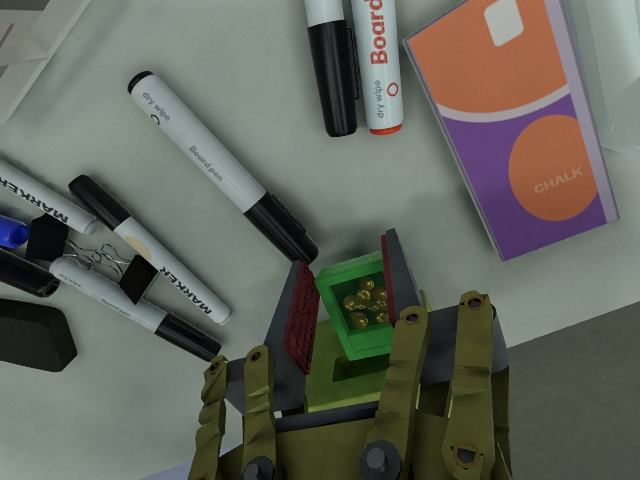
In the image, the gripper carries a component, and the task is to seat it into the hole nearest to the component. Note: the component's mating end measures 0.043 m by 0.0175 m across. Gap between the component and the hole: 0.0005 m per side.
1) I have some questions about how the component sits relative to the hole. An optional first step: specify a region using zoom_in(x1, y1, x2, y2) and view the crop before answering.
zoom_in(260, 180, 490, 410)
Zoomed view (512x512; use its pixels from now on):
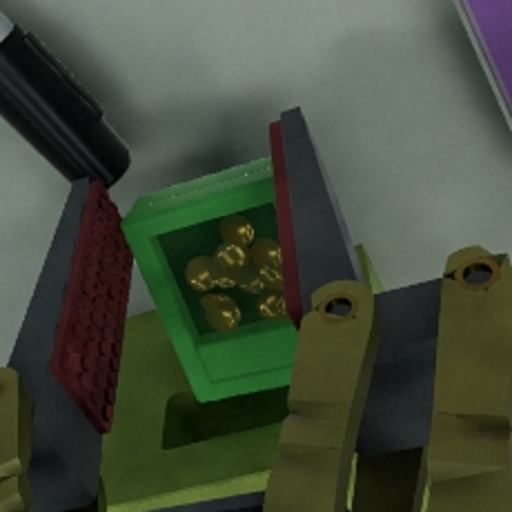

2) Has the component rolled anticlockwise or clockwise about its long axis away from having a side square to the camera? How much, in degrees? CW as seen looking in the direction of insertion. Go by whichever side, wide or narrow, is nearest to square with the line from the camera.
Clockwise, 15°

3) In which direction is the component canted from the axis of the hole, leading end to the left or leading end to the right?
Left

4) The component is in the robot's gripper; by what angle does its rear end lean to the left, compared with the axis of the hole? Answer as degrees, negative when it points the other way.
-7

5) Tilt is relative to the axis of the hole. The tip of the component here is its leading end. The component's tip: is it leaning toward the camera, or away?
toward

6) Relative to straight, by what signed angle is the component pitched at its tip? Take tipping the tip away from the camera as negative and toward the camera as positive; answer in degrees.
+8°
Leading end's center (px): (279, 369)
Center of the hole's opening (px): (238, 403)
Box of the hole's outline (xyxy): [160, 355, 322, 451]
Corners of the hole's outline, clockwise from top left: (167, 396), (317, 355), (322, 411), (160, 451)
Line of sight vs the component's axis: 57°
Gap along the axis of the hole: 2.5 mm
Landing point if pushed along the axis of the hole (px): (283, 375)
